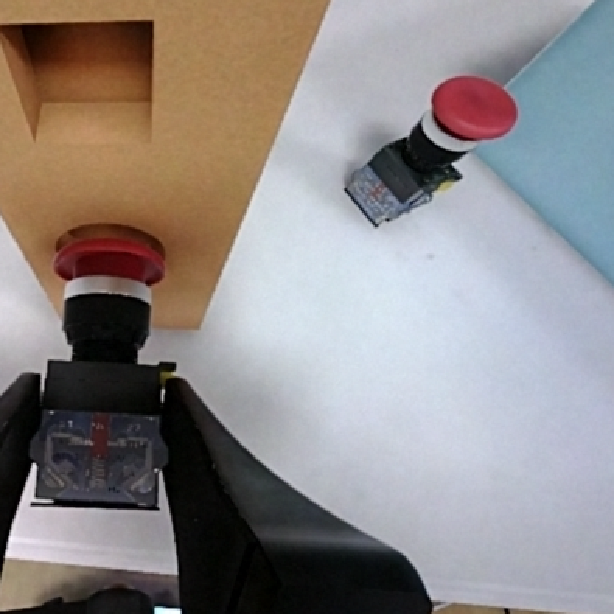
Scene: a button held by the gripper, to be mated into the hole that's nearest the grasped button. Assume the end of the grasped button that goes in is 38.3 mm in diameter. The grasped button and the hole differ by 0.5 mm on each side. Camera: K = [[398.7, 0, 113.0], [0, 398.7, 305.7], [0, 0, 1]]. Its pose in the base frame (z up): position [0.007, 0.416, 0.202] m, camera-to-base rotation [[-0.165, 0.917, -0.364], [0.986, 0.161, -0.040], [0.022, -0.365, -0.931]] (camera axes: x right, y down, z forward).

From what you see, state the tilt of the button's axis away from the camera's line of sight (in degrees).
67
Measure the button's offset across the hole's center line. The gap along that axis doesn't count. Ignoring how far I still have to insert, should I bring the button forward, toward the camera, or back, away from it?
I should bring it back.
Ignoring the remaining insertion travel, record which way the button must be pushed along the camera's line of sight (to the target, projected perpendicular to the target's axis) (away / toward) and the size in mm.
Away, 5.2 mm
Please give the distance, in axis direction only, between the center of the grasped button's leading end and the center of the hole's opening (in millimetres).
3.9
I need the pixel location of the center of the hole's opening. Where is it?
[110, 254]
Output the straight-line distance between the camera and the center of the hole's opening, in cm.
14.4 cm
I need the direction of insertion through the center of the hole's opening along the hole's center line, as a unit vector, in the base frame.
[-1.00, -0.09, 0.00]
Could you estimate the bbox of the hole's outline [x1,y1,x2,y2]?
[55, 223, 165, 277]
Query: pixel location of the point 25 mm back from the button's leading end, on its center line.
[105, 327]
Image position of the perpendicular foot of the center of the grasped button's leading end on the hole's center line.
[109, 263]
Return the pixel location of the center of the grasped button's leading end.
[110, 256]
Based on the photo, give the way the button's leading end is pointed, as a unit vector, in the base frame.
[-0.99, -0.11, 0.10]
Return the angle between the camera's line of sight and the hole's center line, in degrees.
61
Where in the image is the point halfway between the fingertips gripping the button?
[102, 398]
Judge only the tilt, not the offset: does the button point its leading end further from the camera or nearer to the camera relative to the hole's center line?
Nearer
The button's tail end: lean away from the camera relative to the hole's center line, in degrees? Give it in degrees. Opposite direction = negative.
5
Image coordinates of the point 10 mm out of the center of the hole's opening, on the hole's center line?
[108, 279]
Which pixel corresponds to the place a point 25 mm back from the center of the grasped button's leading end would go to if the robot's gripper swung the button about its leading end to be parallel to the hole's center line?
[104, 325]
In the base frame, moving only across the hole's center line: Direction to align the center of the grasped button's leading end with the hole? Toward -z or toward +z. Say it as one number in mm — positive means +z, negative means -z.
-5.2
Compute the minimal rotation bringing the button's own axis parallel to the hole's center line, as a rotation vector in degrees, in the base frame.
[1, -5, -1]
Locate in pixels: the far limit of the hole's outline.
[108, 277]
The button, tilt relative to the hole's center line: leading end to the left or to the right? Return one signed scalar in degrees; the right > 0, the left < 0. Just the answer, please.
-1
